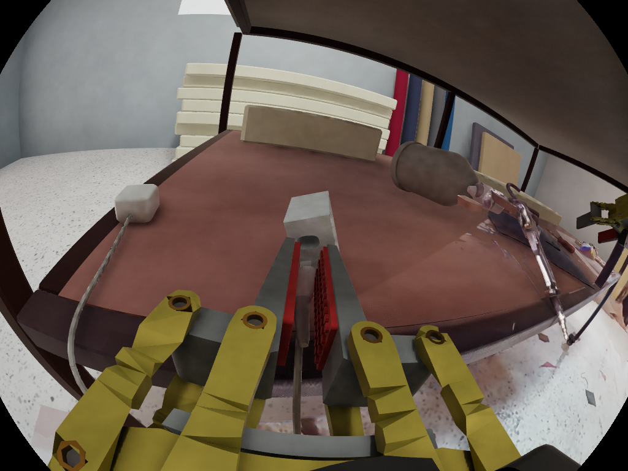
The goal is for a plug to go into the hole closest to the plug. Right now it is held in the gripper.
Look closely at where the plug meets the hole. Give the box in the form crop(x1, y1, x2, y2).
crop(260, 220, 360, 320)
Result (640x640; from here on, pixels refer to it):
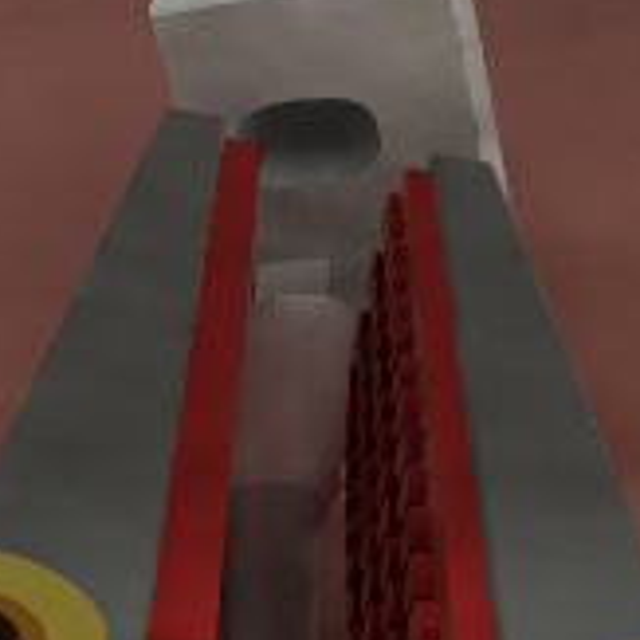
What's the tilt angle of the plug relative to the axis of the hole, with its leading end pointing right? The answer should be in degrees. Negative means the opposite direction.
-2
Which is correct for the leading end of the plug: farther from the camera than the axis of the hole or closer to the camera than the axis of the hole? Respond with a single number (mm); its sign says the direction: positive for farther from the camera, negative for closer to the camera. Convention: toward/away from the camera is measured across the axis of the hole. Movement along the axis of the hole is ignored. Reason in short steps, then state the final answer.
Leading end at [295, 265], hole at [306, 143]
Gap along the axis ≈ 11.0 mm
Pushed straight in, it lands at [302, 196]
Its miss has a component of 53.4 px farther from the camera
Scale that way ≈ 9.55 px/mm
Offset = 53.4 / 9.55 = 5.6 mm
Final answer: +5.6
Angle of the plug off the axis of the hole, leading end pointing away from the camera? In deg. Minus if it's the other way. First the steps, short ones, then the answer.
Leading end at [295, 265]
30 mm back along its center line: [278, 540]
If it were straight, that would be at [269, 513]
The difference has a component of 27.7 px farther from the camera
At about 10.14 px/mm, that's 27.7 / 10.14 = 2.7 mm
Its rear end leans asin(2.7 / 30) = 5° that way, so its leading end points closer to the camera
Final answer: -5
